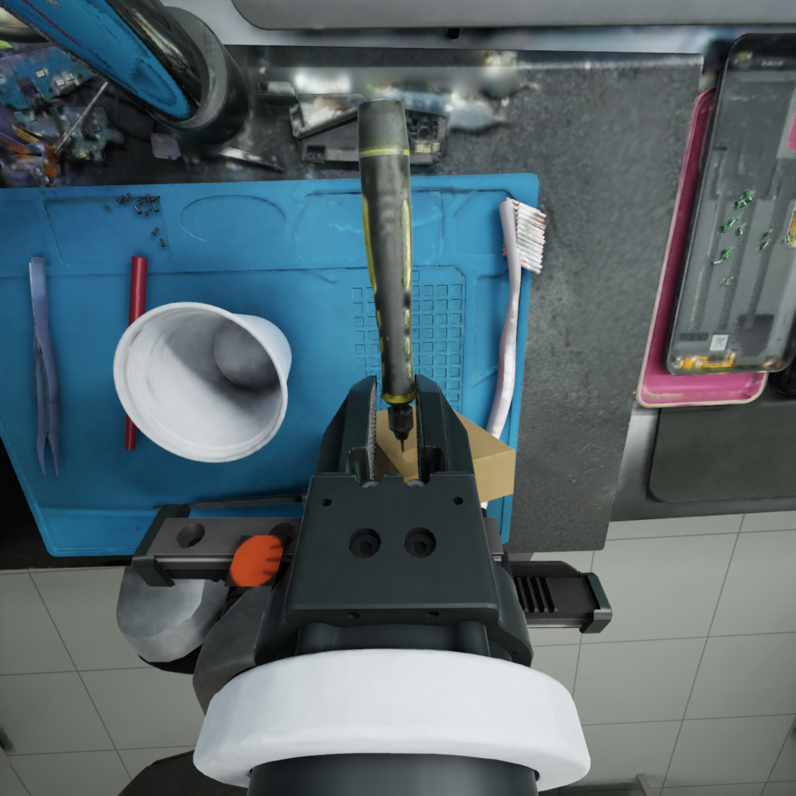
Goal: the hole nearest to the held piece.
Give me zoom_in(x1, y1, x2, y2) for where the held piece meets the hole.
zoom_in(350, 370, 470, 490)
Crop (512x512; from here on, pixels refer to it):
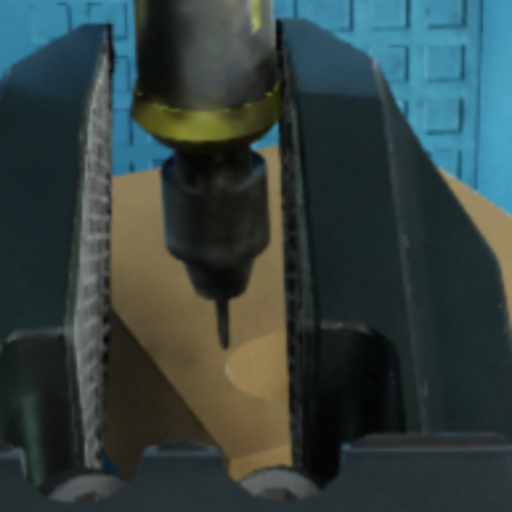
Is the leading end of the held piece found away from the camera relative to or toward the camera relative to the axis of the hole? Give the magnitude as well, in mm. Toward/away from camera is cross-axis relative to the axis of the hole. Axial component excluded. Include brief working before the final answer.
Leading end at [224, 347], hole at [299, 364]
Gap along the axis ≈ 2.6 mm
Pushed straight in, it lands at [226, 369]
Its miss has a component of 1.6 px toward the camera
Scale that way ≈ 4.65 px/mm
Offset = 1.6 / 4.65 = 0.3 mm
Answer: Toward, 0.3 mm
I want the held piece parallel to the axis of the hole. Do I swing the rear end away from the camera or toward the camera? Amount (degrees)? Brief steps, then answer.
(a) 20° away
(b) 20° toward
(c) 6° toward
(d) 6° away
If it were straight, the held piece would be seen about 62° from end-on
It's seen about 56° from end-on
Its rear end leans 62 - 56 = 6° toward the camera, so its leading end points away from the camera
Answer: d
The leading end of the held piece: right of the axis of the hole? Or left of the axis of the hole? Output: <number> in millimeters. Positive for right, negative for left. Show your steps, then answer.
Leading end at [224, 347], hole at [299, 364]
Gap along the axis ≈ 2.6 mm
Pushed straight in, it lands at [226, 369]
Its miss has a component of 73.8 px left
Scale that way ≈ 9.64 px/mm
Offset = 73.8 / 9.64 = 7.7 mm
Answer: -7.7
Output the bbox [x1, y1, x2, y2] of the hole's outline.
[225, 330, 374, 402]
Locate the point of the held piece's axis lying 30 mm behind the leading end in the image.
[208, 84]
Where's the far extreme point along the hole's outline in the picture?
[296, 330]
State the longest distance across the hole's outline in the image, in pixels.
149 px
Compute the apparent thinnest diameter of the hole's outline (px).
72 px
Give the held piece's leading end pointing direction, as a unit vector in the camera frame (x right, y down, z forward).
[0.06, 0.90, 0.44]
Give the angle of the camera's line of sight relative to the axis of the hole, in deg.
62°
